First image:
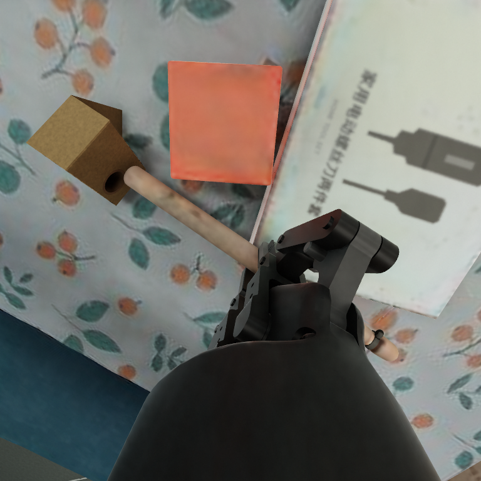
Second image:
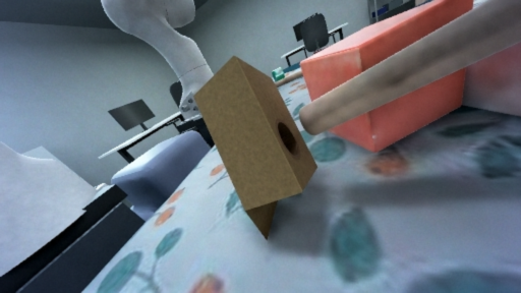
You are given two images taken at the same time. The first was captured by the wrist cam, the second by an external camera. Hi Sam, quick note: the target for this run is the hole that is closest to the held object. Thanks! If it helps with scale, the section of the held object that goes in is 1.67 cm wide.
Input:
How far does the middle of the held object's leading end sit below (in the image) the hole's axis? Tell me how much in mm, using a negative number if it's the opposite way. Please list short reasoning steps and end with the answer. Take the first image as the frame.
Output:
Leading end at (128, 172), hole at (114, 182)
Gap along the axis ≈ 6.6 mm
Pushed straight in, it lands at (122, 168)
Its miss has a component of 15.4 px up in the image
Scale that way ≈ 1.29 px/mm
Offset = 15.4 / 1.29 = 11.9 mm
Answer: -11.9

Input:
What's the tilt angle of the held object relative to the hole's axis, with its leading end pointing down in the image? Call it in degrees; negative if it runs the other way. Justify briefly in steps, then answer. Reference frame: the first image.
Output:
Leading end at (128, 172)
50 mm back along its center line: (181, 209)
If it were straight, that would be at (181, 208)
The difference has a component of 0.5 px down in the image
At about 1.33 px/mm, that's 0.5 / 1.33 = 0.4 mm
Its rear end leans asin(0.4 / 50) = 0° that way
Answer: 0

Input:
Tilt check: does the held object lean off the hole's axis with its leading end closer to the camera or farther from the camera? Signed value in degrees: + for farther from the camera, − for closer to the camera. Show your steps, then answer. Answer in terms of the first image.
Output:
If it were straight, the held object would be seen about 58° from end-on
It's seen about 59° from end-on
Its rear end leans 59 - 58 = 1° farther from the camera, so its leading end points closer to the camera
Answer: -1

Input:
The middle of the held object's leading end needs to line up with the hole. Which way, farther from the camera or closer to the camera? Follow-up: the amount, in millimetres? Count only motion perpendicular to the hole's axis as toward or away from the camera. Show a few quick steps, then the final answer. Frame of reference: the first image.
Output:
The first image: leading end at (128, 172), hole at (114, 182)
The second image: leading end at (302, 124), hole at (288, 138)
Let g be the gap along the axis, d the offset away from the first image's camera, and s the offset downward in the first image
s ≈ -11.9 mm
In the first image it looks 3.8 mm out along the axis: 0.83 g + 0.55 d + 0.02 s = 3.8
In the second image it looks -3.2 mm across the axis (down is positive): 1.0 d + 0.04 s = -3.2
Solving: g = 6.7 mm, d = -2.7 mm
Answer: farther, 2.7 mm
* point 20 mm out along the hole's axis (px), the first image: (134, 196)
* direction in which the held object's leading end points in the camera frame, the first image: [-0.82, -0.56, 0.07]
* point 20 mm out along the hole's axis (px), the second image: (327, 118)
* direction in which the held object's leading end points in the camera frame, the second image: [-0.78, 0.40, 0.48]
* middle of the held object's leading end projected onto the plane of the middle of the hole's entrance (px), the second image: (291, 130)
